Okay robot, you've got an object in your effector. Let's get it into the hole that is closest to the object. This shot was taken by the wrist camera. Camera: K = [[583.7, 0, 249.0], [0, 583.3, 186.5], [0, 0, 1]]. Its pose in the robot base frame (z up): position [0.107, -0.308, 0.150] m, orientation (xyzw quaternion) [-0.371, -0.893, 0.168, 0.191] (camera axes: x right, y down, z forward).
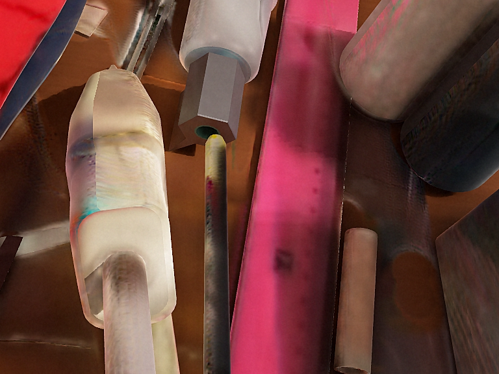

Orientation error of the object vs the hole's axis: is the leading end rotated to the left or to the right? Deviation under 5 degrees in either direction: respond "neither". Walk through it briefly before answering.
Leading end at [215, 139]
50 mm back along its center line: [216, 246]
If it were straight, that would be at [197, 255]
The difference has a component of 17.2 px to the right
At about 2.82 px/mm, that's 17.2 / 2.82 = 6.1 mm
Its rear end leans asin(6.1 / 50) = 7° that way, so its leading end points to the left
Answer: left
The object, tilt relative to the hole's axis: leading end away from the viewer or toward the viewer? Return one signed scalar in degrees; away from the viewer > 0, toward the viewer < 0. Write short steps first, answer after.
If it were straight, the object would be seen about 58° from end-on
It's seen about 49° from end-on
Its rear end leans 58 - 49 = 9° toward the viewer, so its leading end points away from the viewer
Answer: 9
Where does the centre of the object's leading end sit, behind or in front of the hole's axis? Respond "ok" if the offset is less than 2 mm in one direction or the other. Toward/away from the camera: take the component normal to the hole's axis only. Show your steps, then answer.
Leading end at [215, 139], hole at [207, 132]
Gap along the axis ≈ 8.0 mm
Pushed straight in, it lands at [218, 122]
Its miss has a component of 11.5 px toward the viewer
Scale that way ≈ 1.33 px/mm
Offset = 11.5 / 1.33 = 8.6 mm
Answer: in front
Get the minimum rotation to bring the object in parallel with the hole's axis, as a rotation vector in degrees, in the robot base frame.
[-6, 8, -6]
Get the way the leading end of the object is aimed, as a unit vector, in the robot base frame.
[-0.73, -0.66, -0.17]
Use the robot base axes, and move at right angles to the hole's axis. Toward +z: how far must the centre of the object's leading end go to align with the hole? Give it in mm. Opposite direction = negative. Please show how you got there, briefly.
Move to the right ≈ -3.8 mm, along [-0.58, 0.81, 0.07]
Move away from the viewer ≈ 8.6 mm, along [-0.04, 0.06, -1.00]
z: -3.8 × 0.07 + 8.6 × -1.0 = -8.9 mm
Answer: -8.9
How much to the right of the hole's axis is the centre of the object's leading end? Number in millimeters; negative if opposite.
3.8
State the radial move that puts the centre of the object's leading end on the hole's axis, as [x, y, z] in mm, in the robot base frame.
[1.9, -2.6, -8.9]
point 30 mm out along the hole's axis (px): [196, 195]
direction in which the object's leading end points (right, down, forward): [-0.04, -0.80, 0.60]
